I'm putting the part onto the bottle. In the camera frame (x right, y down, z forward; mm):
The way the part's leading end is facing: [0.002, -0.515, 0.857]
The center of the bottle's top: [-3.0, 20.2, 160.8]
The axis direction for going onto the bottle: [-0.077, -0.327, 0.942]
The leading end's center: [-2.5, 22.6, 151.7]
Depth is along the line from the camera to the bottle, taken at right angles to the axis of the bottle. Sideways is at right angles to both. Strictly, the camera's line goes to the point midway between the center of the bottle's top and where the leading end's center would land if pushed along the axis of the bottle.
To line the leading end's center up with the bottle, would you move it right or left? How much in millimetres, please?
0 mm
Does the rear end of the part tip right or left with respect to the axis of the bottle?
left
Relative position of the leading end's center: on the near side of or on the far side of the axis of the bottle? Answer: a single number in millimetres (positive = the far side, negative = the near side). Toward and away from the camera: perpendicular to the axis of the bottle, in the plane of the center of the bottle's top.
-1
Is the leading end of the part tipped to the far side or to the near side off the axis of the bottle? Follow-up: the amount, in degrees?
near side, 11°
